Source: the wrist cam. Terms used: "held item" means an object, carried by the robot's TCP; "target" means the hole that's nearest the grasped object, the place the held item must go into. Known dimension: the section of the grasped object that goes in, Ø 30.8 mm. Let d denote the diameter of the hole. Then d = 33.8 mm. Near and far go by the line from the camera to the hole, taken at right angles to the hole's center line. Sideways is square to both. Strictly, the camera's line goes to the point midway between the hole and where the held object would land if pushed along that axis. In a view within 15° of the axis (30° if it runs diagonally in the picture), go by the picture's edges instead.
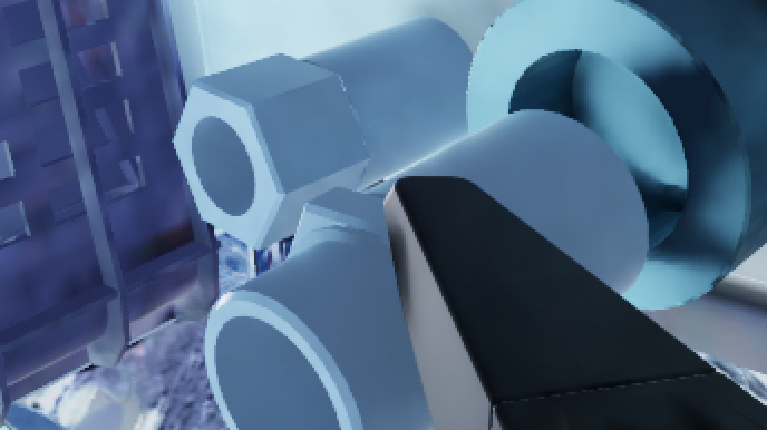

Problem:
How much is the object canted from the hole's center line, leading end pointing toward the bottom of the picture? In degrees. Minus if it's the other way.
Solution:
-2
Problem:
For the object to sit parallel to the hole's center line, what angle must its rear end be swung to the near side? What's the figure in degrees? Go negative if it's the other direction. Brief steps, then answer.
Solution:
Leading end at (557, 206)
50 mm back along its center line: (313, 376)
If it were straight, that would be at (293, 368)
The difference has a component of 13.1 px to the near side
At about 4.19 px/mm, that's 13.1 / 4.19 = 3.1 mm
Its rear end leans asin(3.1 / 50) = 4° that way, so its leading end points to the far side
Answer: -4
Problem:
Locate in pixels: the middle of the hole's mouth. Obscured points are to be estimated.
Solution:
(590, 153)
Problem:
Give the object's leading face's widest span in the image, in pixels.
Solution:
213
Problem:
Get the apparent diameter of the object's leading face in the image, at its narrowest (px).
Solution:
154
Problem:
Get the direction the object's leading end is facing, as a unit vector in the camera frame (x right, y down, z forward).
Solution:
[0.65, -0.27, 0.70]
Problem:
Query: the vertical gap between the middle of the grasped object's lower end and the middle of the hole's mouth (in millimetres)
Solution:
12.0
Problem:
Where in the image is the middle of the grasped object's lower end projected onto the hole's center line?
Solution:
(543, 180)
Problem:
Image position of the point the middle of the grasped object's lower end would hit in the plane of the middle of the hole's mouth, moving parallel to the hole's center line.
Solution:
(604, 177)
